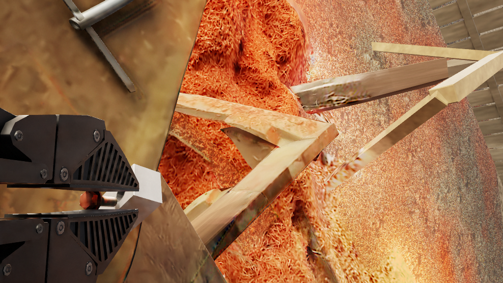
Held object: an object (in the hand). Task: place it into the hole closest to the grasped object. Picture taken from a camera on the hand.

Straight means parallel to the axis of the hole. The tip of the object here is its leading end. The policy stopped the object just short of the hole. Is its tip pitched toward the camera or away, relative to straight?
Its tip is pitched away from the camera.

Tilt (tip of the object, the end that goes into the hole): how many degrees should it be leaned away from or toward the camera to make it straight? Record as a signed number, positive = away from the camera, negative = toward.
-27.7°
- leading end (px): [113, 202]
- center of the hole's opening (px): [120, 192]
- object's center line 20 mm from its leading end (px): [88, 201]
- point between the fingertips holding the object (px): [112, 200]
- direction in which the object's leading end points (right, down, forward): [0.35, 0.17, 0.92]
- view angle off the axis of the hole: 66.4°
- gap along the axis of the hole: 2.6 mm
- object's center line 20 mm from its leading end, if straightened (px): [79, 192]
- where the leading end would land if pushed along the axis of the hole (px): [118, 203]
